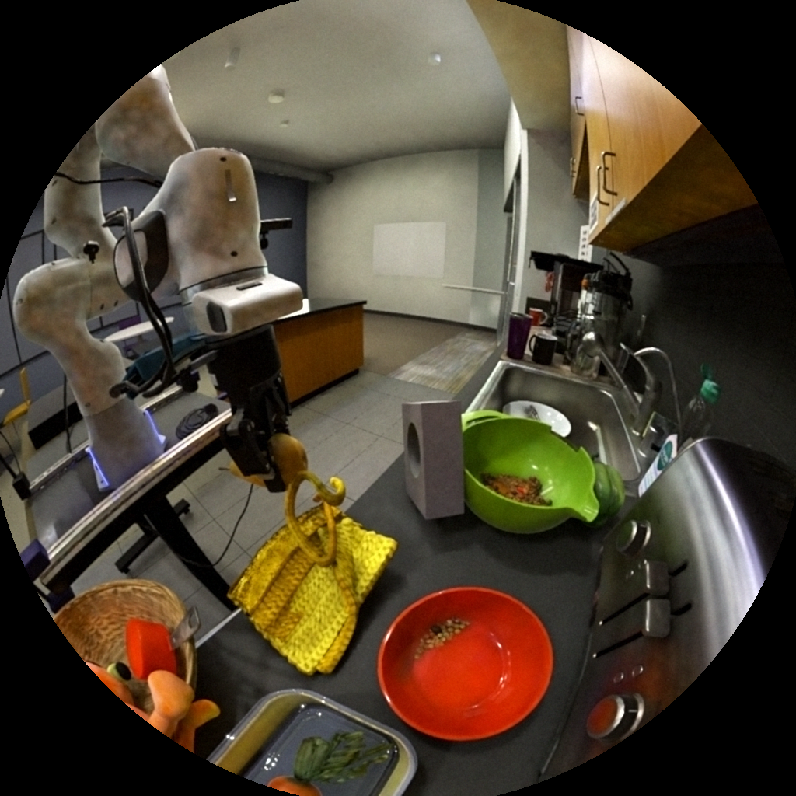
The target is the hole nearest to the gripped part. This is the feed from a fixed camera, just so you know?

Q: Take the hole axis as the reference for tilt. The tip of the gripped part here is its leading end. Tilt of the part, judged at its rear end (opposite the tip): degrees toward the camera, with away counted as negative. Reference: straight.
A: -6°
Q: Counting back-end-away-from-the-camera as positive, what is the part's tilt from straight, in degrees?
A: 6 degrees
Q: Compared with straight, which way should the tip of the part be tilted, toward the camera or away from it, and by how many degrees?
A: Away from the camera, 6°
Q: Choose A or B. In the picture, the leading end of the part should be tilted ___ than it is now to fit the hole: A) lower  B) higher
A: A
